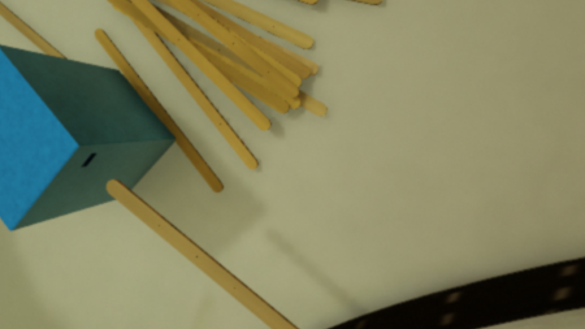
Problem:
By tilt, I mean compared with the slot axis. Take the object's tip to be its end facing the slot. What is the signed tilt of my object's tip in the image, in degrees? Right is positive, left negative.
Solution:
-10°

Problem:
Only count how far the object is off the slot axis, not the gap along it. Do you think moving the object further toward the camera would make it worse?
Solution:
Yes

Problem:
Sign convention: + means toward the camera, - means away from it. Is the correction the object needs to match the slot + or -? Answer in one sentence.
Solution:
The correction is -.
